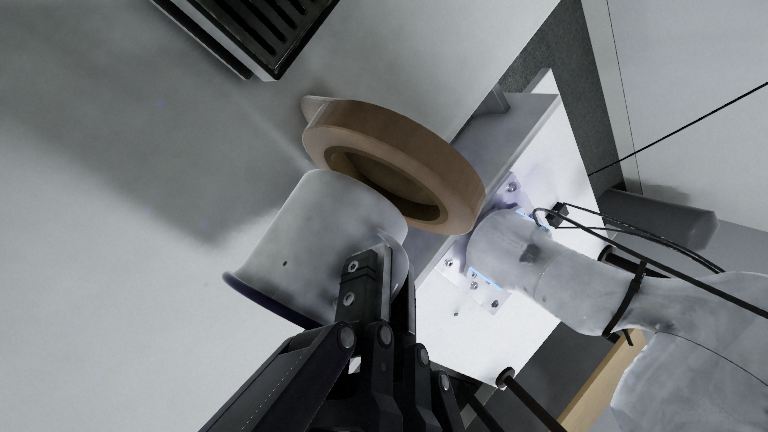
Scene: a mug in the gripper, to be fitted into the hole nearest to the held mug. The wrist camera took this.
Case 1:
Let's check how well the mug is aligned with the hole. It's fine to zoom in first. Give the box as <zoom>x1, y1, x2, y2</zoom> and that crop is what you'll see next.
<zoom>230, 110, 470, 350</zoom>
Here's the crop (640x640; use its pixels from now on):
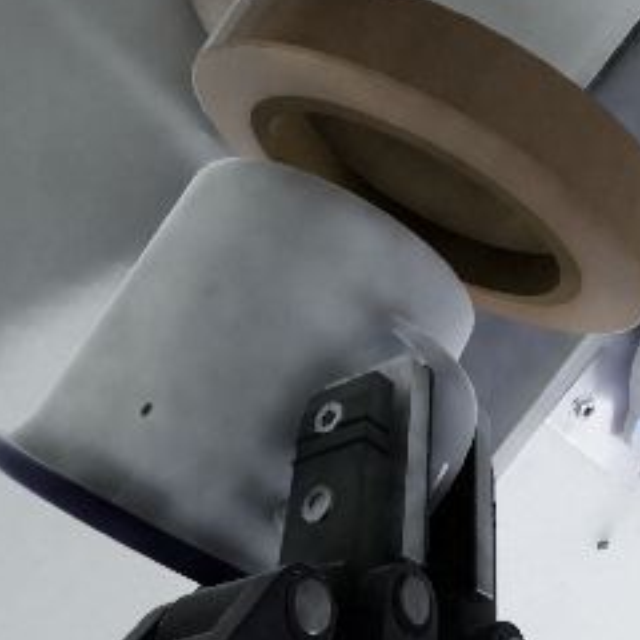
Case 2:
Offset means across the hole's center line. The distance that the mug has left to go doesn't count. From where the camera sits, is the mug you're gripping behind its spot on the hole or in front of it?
Behind
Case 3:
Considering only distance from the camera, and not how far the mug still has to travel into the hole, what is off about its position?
It is too far from the camera
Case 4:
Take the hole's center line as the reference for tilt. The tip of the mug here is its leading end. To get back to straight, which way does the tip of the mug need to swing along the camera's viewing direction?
Toward the camera
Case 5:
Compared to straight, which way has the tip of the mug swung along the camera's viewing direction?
Away from the camera
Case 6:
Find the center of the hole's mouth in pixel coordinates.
(411, 213)
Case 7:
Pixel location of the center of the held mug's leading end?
(341, 247)
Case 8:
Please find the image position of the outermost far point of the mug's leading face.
(324, 284)
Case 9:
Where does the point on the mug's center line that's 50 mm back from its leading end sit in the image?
(242, 416)
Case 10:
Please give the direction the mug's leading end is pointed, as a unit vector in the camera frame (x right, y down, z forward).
[0.44, -0.83, 0.33]
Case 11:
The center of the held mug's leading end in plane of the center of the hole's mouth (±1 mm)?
No
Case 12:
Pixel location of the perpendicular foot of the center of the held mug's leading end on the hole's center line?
(383, 262)
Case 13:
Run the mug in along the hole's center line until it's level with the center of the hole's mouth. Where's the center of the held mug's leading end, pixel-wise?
(368, 199)
